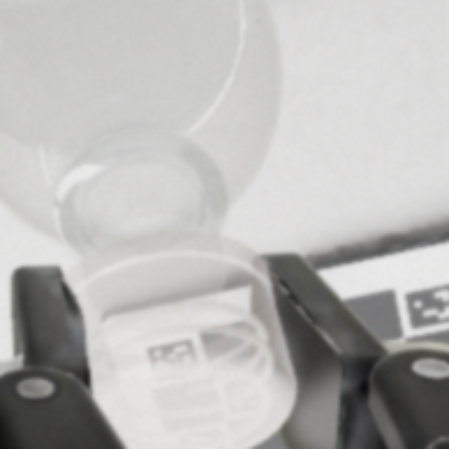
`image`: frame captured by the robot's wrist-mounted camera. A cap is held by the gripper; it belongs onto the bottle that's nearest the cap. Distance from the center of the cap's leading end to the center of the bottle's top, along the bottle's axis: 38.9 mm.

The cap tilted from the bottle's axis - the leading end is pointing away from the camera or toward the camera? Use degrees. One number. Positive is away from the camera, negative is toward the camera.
-19
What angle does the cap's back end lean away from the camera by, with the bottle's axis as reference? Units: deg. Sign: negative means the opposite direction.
19
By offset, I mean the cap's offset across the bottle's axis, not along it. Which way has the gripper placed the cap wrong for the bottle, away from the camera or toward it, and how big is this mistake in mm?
Toward the camera, 11 mm.
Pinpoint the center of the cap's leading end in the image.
(160,297)
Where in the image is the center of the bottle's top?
(141,213)
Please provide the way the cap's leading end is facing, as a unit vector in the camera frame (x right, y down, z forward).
[-0.03, -0.75, 0.66]
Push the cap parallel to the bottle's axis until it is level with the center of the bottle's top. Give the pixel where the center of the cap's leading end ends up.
(130,162)
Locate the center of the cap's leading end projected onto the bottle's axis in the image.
(173,354)
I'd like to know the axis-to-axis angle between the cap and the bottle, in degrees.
19°
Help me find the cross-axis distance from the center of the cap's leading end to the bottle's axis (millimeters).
11 mm
